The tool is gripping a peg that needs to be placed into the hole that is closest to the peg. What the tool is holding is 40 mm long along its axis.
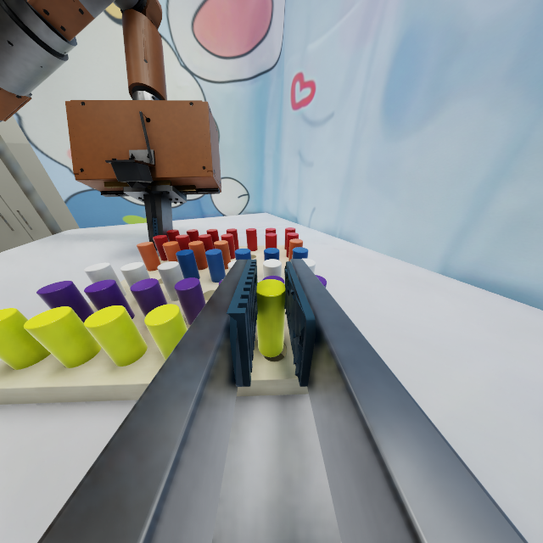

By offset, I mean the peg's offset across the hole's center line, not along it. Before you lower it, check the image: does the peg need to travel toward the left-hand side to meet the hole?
No

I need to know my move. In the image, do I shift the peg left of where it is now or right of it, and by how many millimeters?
Right of it, 1.9 mm

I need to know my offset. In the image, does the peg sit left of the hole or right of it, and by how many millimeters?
Left of it, 1.9 mm

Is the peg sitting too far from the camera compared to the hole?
Yes
